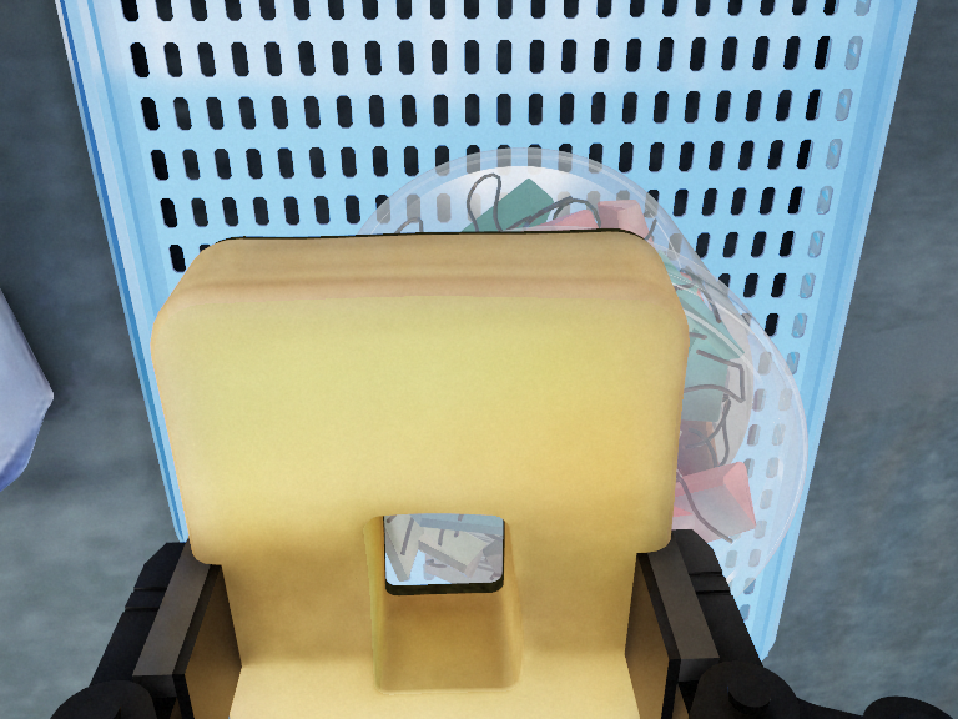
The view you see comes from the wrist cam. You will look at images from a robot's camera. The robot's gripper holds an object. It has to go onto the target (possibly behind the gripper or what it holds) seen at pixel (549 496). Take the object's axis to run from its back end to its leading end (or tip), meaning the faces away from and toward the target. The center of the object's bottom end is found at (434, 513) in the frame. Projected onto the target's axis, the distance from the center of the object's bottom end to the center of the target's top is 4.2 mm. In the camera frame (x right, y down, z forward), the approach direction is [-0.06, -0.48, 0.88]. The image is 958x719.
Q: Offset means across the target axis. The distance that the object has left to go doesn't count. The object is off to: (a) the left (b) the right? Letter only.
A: a

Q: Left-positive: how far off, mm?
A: 21.5 mm

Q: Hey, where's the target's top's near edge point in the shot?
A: (530, 251)

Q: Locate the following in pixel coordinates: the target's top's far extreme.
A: (563, 678)

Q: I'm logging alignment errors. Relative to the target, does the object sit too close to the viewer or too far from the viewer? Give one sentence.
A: It sits too close to the viewer.

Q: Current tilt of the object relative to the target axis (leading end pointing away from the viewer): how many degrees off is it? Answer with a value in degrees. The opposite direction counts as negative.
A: -2

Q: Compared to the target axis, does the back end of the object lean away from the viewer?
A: Yes

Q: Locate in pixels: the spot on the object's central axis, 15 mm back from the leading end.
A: (434, 572)

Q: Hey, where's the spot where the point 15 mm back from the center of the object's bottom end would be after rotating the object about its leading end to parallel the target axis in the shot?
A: (436, 570)

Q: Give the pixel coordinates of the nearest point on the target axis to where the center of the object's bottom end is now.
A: (552, 510)

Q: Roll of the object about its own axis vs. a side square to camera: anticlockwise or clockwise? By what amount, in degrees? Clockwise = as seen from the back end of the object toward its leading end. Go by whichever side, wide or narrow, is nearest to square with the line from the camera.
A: Anticlockwise, 2°

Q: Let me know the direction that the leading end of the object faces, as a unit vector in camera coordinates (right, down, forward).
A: [-0.04, -0.50, 0.86]

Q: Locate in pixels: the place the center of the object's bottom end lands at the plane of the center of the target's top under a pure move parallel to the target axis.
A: (434, 499)

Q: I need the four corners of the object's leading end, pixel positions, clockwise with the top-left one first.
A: (183, 232), (663, 225), (607, 707), (272, 718)

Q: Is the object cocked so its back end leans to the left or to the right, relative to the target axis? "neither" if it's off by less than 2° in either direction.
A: neither

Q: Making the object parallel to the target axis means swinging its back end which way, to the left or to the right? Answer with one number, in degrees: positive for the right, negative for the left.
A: 1
